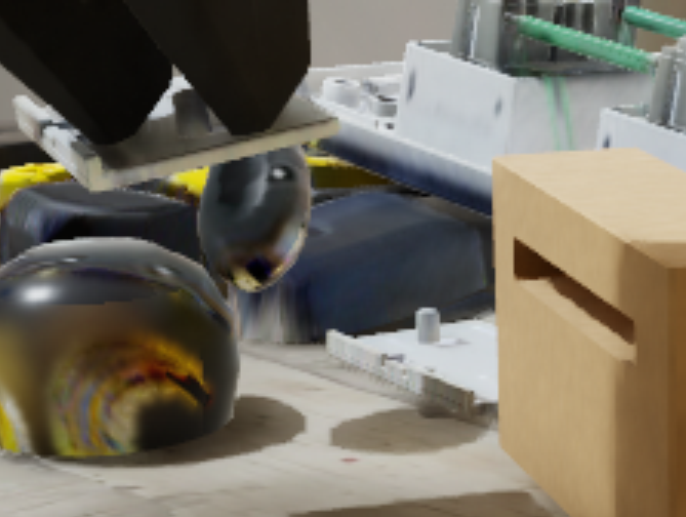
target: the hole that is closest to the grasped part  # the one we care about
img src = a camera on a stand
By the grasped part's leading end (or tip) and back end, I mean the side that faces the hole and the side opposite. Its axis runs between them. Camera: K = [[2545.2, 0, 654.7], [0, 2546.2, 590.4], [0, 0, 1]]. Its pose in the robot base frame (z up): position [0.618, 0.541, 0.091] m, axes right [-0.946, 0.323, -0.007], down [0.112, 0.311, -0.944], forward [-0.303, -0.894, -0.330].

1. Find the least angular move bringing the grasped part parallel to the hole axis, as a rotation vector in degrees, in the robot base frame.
[0, -9, -4]
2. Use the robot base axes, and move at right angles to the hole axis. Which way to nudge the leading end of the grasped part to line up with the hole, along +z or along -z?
-z
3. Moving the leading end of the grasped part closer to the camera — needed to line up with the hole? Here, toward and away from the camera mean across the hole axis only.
yes
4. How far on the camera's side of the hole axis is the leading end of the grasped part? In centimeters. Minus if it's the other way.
-0.55
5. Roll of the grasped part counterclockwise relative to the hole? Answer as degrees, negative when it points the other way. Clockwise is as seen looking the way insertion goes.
-0.4
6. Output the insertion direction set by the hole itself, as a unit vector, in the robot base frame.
[-1.00, 0.00, 0.00]
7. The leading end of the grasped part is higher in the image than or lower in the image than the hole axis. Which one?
higher
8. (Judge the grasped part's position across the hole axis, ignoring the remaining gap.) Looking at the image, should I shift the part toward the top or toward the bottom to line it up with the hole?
Shift it toward the bottom of the image.
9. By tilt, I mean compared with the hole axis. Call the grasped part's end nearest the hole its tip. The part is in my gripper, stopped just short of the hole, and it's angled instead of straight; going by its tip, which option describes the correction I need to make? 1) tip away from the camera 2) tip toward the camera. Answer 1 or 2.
2
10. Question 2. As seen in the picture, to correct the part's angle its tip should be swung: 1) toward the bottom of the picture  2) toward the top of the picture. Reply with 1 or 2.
1
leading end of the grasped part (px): (288, 95)
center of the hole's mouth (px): (570, 299)
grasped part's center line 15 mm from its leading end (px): (156, 124)
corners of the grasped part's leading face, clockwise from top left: (239, 63), (339, 115), (342, 133), (243, 78)
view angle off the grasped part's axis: 77.1 degrees
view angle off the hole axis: 73.6 degrees
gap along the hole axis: 2.93 cm
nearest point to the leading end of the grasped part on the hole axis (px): (316, 319)
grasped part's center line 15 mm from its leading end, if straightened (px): (152, 103)
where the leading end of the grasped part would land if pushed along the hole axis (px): (541, 82)
